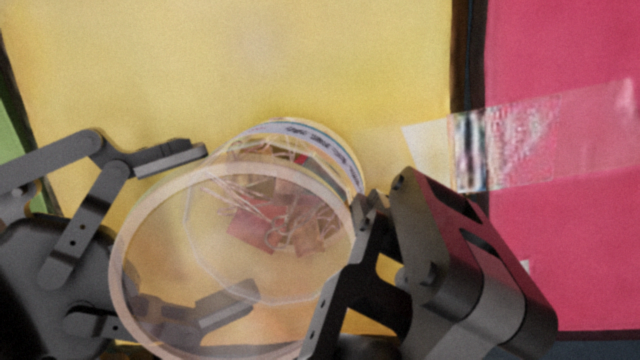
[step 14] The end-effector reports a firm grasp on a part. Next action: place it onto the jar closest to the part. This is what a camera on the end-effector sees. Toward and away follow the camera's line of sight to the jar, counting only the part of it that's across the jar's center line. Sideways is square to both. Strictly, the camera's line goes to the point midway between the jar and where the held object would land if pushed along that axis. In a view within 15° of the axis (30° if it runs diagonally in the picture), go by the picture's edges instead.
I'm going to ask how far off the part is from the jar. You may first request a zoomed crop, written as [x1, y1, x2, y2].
[90, 10, 440, 360]
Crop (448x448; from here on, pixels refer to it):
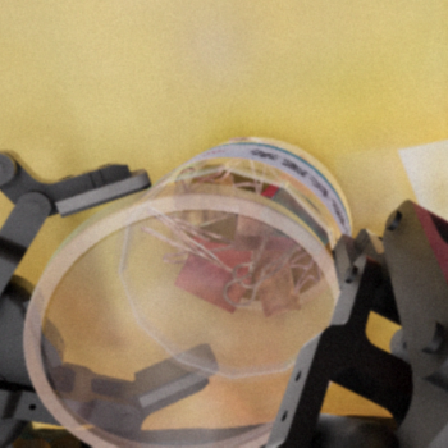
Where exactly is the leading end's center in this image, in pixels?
[196, 327]
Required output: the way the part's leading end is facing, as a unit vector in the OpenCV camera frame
[-0.21, -0.36, 0.91]
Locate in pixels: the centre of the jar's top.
[228, 280]
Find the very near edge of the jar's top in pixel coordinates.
[284, 186]
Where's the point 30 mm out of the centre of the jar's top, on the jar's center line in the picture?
[205, 317]
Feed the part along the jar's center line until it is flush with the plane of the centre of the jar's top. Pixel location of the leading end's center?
[226, 279]
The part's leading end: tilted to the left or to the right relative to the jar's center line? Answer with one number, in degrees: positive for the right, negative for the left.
-19
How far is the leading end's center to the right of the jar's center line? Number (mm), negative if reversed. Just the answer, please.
-0.9
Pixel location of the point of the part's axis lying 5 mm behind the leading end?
[197, 336]
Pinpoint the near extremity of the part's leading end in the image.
[267, 198]
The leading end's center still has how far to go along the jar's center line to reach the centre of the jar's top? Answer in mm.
37.2 mm
